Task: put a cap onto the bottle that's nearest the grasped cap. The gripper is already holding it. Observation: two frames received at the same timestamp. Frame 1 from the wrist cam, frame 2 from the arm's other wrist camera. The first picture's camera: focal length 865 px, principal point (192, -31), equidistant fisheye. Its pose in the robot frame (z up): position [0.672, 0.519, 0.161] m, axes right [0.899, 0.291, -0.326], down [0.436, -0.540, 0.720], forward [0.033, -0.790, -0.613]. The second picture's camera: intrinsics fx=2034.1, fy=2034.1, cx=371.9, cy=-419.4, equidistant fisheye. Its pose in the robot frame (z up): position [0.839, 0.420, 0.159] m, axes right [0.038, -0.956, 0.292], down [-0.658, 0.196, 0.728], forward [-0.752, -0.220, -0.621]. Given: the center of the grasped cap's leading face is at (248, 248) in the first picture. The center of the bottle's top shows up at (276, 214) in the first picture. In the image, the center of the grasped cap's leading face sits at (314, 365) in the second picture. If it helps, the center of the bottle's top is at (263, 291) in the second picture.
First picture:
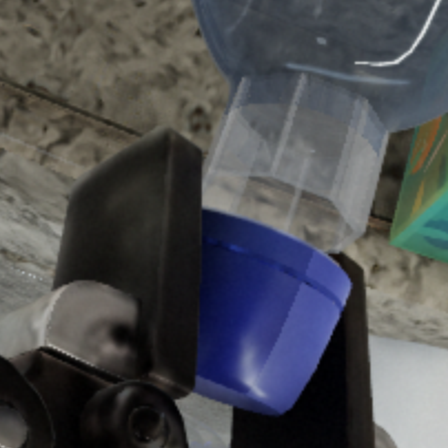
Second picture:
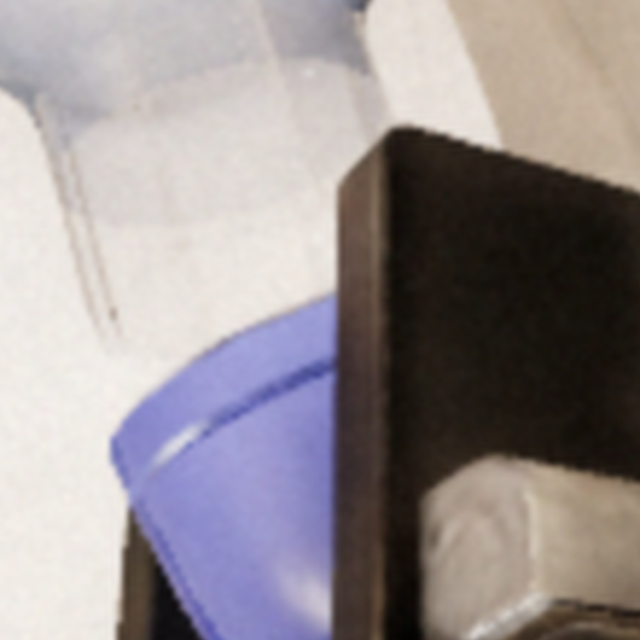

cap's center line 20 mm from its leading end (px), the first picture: (198, 374)
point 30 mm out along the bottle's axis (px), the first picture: (211, 405)
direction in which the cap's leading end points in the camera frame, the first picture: [0.37, -0.78, 0.52]
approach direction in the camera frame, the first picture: [0.33, -0.72, 0.61]
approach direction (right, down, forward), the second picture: [-0.29, -0.73, 0.62]
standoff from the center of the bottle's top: 5.8 mm
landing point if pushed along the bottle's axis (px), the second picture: (291, 293)
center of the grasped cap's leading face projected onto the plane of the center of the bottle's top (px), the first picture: (260, 214)
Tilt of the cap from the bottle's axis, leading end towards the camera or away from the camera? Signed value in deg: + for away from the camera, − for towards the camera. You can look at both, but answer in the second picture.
-1.1
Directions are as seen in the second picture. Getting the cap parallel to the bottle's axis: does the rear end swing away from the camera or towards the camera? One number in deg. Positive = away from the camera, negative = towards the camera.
-1.1
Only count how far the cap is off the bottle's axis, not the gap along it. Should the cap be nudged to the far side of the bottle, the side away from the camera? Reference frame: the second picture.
No
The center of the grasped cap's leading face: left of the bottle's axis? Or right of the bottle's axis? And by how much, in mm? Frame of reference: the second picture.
right, 1.9 mm
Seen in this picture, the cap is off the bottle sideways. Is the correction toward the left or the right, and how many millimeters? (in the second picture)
Toward the left, 1.9 mm
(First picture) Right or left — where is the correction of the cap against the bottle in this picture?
Right
